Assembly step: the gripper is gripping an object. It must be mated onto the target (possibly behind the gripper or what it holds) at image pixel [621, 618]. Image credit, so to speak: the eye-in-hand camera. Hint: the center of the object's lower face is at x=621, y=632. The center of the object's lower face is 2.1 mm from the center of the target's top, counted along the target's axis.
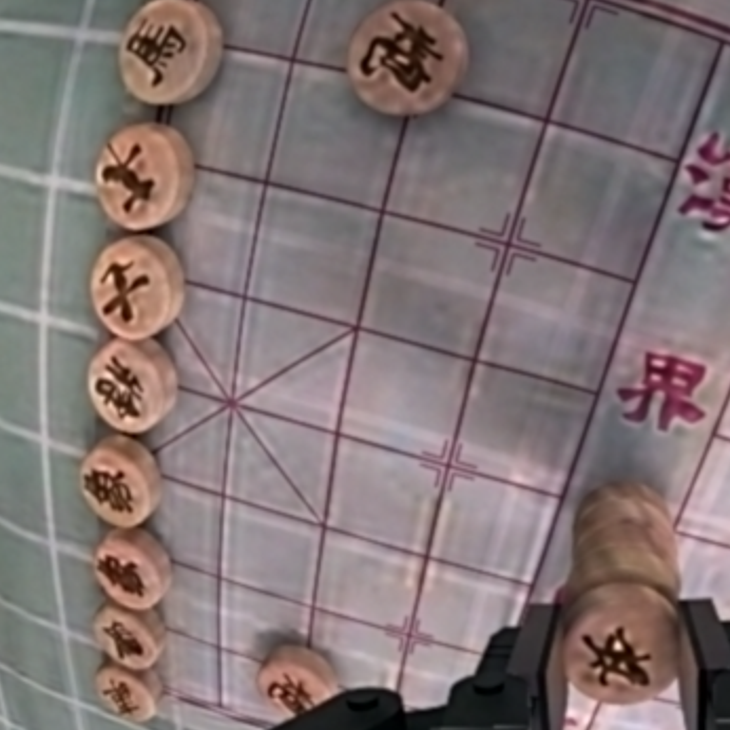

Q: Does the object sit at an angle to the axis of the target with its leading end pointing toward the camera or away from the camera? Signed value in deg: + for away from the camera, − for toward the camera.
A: 8
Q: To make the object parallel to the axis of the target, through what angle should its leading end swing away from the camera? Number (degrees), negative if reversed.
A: -8
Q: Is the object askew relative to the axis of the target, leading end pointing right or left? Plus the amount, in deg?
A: 0°
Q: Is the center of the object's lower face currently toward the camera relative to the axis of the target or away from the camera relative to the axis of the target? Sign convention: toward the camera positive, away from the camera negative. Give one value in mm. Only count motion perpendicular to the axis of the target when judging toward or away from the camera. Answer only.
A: -2.2
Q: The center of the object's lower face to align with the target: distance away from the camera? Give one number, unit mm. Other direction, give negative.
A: -2.2
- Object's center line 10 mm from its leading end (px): x=622, y=658
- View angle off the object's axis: 31°
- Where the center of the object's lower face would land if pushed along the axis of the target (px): x=621, y=626
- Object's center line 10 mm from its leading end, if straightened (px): x=622, y=664
